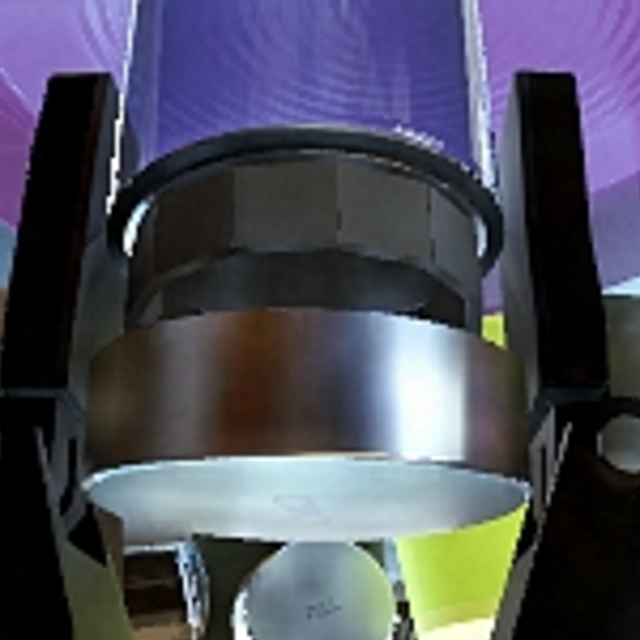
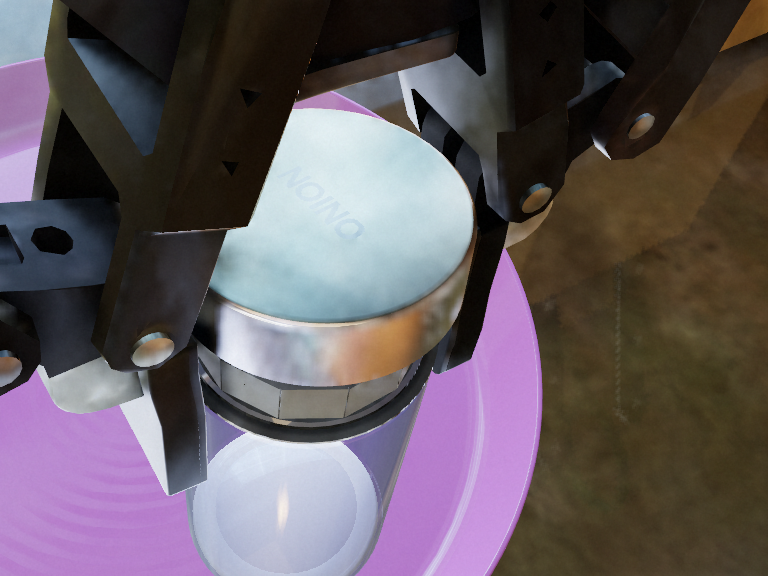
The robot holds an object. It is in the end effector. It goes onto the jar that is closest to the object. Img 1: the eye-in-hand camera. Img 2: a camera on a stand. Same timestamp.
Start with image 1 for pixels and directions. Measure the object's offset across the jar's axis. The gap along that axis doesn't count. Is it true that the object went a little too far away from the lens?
No
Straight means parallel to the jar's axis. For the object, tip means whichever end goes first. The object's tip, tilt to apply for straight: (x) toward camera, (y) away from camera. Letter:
y
